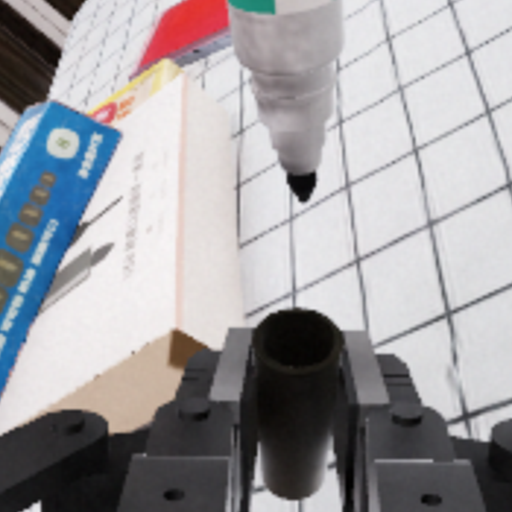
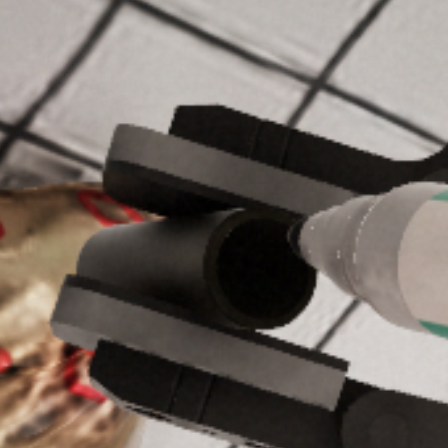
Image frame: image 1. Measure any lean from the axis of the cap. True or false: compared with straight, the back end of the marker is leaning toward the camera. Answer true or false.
true
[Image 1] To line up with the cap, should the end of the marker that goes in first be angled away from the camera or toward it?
toward
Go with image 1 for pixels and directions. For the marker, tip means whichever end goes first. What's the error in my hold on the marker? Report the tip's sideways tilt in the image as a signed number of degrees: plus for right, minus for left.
5.9°
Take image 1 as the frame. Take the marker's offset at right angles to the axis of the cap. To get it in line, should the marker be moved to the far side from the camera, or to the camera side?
To the camera side, 9.0 mm.
